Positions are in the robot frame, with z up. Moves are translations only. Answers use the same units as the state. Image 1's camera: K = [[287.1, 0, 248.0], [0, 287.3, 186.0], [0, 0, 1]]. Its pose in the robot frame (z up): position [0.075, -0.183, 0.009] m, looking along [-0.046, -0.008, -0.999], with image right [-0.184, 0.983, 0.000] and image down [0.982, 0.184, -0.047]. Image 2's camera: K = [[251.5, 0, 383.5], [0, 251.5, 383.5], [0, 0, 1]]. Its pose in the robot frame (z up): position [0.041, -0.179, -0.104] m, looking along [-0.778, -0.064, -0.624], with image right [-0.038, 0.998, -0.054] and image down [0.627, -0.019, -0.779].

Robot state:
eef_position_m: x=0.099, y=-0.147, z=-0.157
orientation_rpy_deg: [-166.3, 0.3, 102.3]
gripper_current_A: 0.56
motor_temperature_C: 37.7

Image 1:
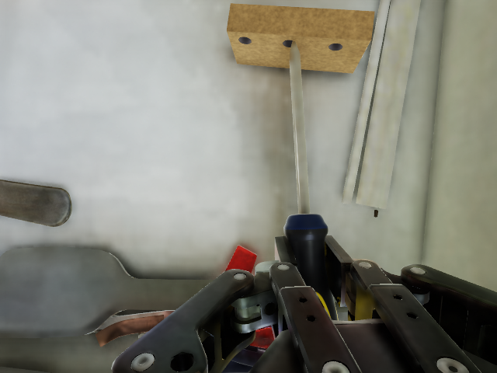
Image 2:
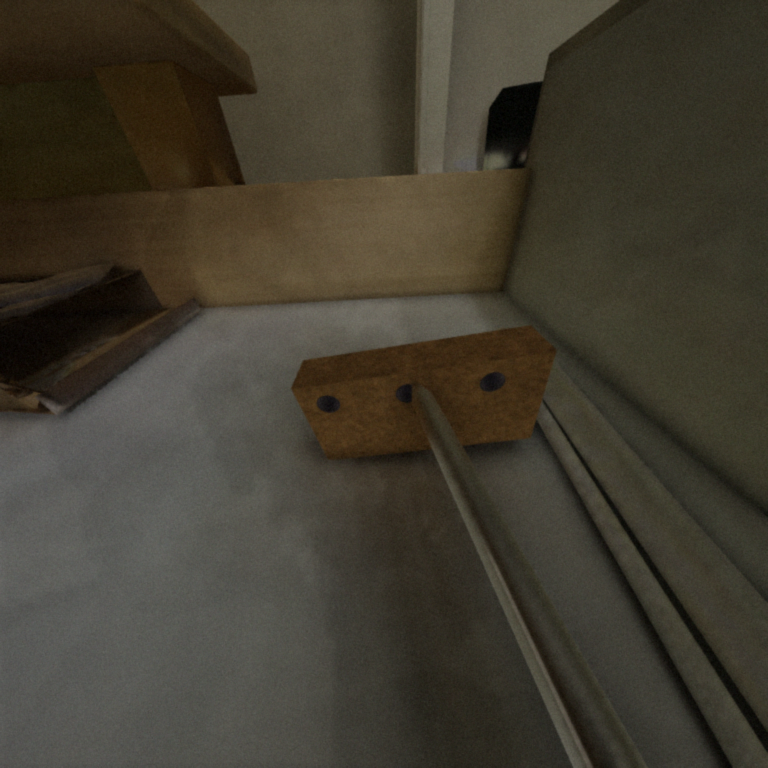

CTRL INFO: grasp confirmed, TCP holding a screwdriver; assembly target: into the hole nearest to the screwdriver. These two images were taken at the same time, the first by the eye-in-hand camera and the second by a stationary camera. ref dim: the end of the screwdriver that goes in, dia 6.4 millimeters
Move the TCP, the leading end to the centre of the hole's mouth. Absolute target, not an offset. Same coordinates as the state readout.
x=0.098, y=-0.149, z=-0.162
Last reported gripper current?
0.56 A
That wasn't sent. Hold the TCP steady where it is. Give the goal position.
x=0.099, y=-0.147, z=-0.157
